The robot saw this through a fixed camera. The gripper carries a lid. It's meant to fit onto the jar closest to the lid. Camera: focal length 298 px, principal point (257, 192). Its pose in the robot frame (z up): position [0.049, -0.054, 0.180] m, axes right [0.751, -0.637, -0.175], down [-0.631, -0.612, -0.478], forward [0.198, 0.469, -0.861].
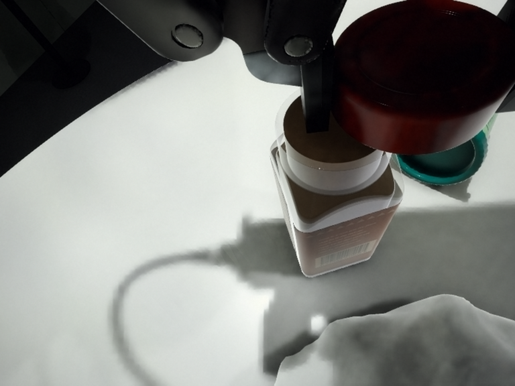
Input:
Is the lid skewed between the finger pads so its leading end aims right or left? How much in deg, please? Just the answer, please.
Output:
0°

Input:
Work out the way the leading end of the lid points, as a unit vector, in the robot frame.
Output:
[0.02, 0.00, -1.00]

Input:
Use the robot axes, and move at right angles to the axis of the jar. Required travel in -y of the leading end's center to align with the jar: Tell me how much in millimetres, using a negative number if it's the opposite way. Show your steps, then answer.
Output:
Move right ≈ -18.6 mm, along [0.52, -0.85, 0.00]
Move away from the camera ≈ -9.1 mm, along [0.85, 0.52, 0.00]
y: -18.6 × -0.85 + -9.1 × 0.52 = 11.1 mm
Final answer: -11.1

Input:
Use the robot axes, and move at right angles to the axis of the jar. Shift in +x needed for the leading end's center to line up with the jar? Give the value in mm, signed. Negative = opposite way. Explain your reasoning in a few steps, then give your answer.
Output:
Move right ≈ -18.6 mm, along [0.52, -0.85, 0.00]
Move away from the camera ≈ -9.1 mm, along [0.85, 0.52, 0.00]
x: -18.6 × 0.52 + -9.1 × 0.85 = -17.4 mm
Final answer: -17.4

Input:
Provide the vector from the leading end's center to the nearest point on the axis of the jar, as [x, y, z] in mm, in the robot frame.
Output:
[-17.4, 11.1, 0.0]

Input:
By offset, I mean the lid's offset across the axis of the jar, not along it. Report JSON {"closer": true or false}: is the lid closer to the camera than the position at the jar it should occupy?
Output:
{"closer": false}

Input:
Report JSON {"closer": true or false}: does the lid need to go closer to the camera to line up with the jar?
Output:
{"closer": true}

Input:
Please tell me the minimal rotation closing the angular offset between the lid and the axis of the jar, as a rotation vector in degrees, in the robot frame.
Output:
[0, 1, 0]

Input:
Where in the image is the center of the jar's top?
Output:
(335, 119)

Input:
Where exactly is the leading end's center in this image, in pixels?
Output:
(406, 93)

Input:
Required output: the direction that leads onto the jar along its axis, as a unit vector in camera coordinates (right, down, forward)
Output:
[0.17, 0.48, 0.86]

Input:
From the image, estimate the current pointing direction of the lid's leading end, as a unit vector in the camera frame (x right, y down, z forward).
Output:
[0.19, 0.46, 0.87]

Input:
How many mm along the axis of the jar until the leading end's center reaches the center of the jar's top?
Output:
4.3 mm

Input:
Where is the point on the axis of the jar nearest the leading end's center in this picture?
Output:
(336, 109)

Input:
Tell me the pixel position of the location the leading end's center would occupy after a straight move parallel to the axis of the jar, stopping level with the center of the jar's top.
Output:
(402, 104)

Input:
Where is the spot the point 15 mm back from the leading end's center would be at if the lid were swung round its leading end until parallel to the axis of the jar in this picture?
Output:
(421, 48)
